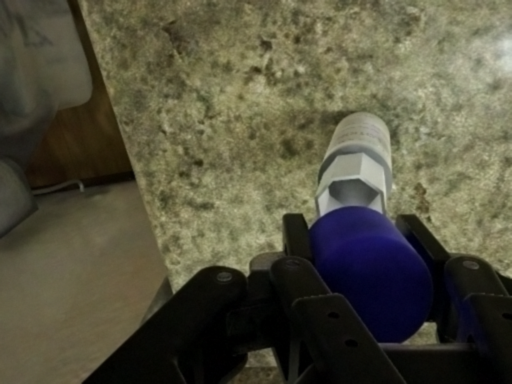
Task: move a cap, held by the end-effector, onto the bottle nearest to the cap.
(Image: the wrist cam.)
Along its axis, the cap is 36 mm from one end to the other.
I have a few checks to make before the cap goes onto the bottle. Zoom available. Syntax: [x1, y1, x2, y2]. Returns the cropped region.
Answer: [250, 120, 460, 330]
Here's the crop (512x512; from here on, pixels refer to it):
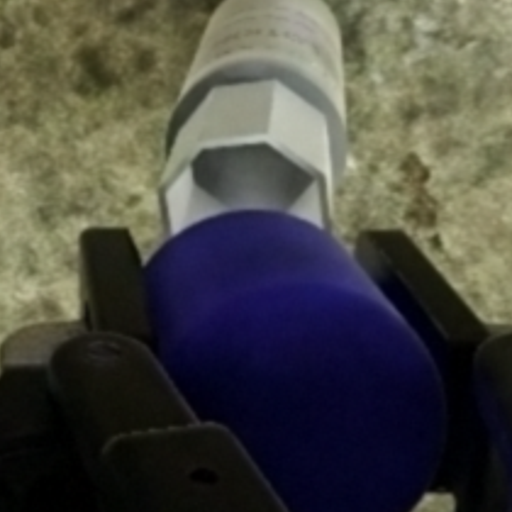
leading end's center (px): (247, 329)
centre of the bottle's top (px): (243, 215)
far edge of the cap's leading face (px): (236, 441)
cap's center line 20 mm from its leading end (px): (277, 389)
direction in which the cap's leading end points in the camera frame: [0.01, -0.25, 0.97]
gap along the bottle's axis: 33.2 mm
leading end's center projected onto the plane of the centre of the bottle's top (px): (258, 237)
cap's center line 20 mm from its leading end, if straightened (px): (239, 402)
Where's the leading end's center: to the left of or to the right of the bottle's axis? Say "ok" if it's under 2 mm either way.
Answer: right
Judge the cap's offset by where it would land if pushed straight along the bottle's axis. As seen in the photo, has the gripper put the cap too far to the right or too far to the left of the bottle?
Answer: It has put it too far to the right.
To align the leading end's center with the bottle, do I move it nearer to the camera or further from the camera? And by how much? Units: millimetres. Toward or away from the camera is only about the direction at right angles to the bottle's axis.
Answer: nearer, 3.6 mm
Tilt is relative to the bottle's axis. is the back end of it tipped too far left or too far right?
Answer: right
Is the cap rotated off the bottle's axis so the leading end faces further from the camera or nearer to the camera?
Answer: further
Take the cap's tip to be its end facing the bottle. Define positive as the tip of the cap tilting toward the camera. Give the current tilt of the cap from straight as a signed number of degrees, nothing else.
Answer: -7
